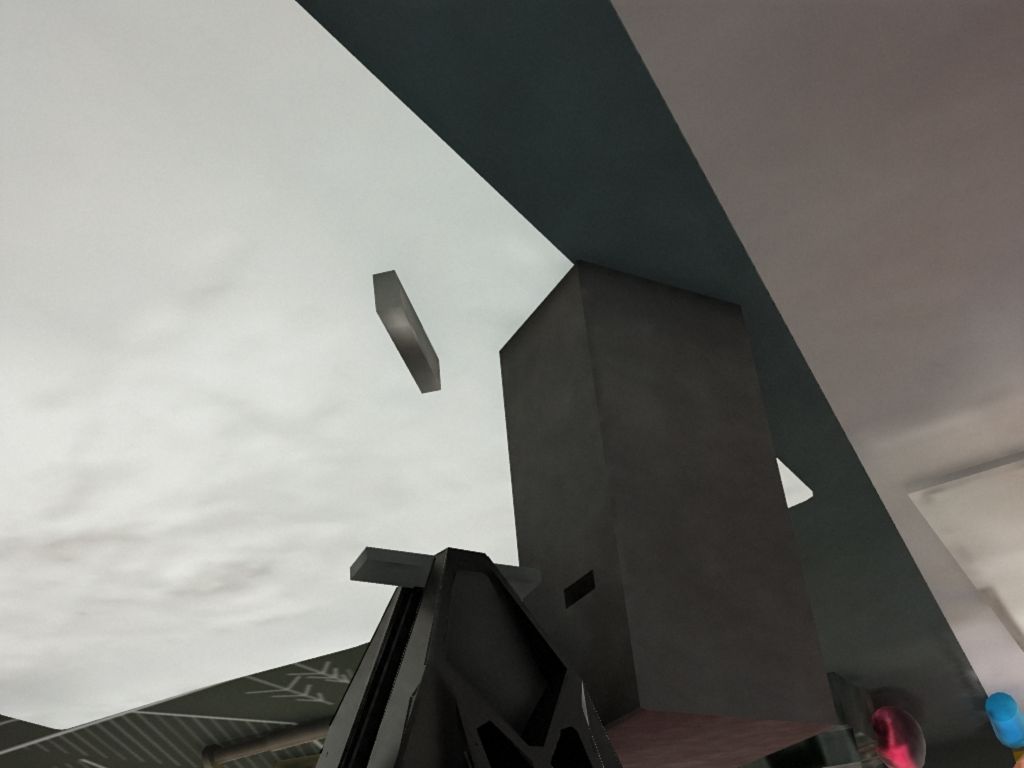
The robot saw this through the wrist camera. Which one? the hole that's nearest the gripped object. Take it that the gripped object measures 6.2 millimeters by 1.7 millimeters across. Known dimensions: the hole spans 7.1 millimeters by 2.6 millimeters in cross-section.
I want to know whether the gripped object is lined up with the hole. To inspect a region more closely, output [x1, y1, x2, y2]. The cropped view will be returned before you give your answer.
[260, 398, 630, 768]
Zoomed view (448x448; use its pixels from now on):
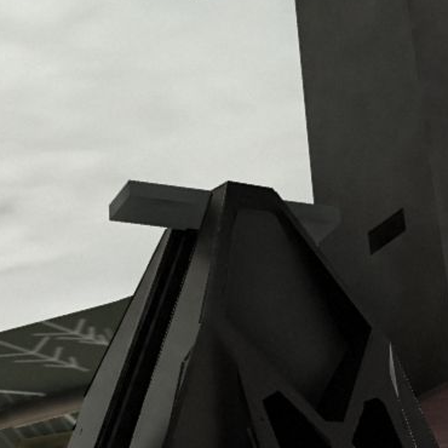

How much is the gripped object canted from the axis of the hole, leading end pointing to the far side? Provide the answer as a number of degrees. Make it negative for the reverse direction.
1

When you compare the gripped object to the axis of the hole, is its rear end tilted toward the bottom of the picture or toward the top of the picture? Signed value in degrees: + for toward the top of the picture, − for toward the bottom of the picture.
-1

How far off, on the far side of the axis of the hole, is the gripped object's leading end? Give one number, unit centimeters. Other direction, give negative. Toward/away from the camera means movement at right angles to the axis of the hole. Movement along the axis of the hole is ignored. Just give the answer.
0.23

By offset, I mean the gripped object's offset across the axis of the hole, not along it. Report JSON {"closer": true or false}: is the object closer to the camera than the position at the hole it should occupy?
{"closer": false}

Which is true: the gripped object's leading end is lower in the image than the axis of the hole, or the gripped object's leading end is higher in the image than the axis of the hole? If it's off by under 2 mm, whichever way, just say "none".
none
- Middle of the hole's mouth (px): (386, 231)
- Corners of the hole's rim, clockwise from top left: (367, 232), (403, 206), (406, 230), (370, 255)
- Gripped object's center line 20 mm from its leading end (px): (150, 205)
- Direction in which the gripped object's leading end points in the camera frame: [0.87, 0.18, 0.46]
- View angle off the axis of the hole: 59°
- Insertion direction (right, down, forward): [0.88, 0.19, 0.44]

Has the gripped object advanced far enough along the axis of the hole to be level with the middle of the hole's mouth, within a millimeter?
No
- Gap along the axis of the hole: 0.57 cm
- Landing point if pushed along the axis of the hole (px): (375, 233)
